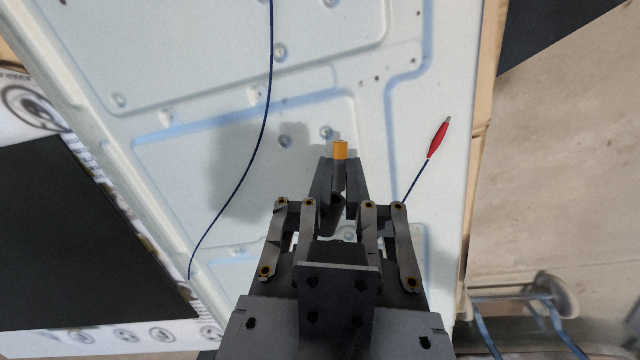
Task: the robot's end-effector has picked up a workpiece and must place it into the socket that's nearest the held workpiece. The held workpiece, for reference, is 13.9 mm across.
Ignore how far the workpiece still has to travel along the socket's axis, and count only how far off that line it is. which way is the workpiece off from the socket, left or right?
right
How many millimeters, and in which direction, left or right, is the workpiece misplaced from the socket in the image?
2.3 mm, right
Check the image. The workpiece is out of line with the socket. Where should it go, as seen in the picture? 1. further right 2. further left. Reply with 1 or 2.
2
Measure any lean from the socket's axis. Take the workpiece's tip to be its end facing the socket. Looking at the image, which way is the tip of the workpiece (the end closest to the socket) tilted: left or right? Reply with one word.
right
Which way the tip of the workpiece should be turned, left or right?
It should be turned to the left.
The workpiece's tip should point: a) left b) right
a
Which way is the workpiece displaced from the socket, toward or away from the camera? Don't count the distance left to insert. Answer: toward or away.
away
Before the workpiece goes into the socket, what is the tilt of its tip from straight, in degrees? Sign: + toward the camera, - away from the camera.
+4°
